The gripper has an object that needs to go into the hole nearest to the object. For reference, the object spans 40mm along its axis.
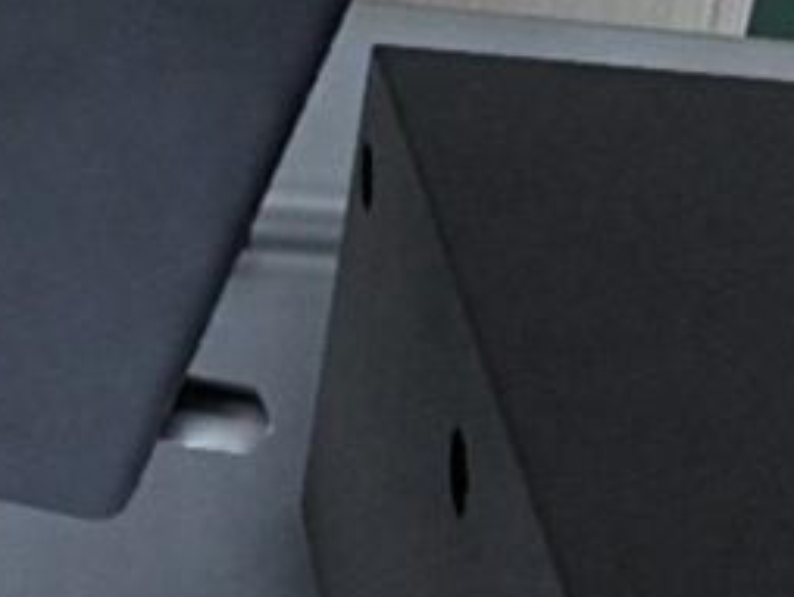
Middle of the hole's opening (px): [458, 472]
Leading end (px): [278, 425]
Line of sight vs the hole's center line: 78°
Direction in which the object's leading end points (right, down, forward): [0.89, 0.24, 0.40]
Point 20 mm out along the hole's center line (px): [70, 458]
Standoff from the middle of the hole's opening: 9.2 mm
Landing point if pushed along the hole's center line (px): [447, 432]

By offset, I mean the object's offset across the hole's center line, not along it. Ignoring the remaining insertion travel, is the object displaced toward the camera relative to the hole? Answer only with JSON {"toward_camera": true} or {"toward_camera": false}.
{"toward_camera": false}

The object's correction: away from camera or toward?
Toward the camera.

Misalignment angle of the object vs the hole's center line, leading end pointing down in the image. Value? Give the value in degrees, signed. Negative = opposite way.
+8

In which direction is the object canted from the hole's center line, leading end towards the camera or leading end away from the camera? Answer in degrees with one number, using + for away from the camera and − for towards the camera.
+5

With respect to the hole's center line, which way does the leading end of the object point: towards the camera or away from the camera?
Away
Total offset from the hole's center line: 4.1 mm
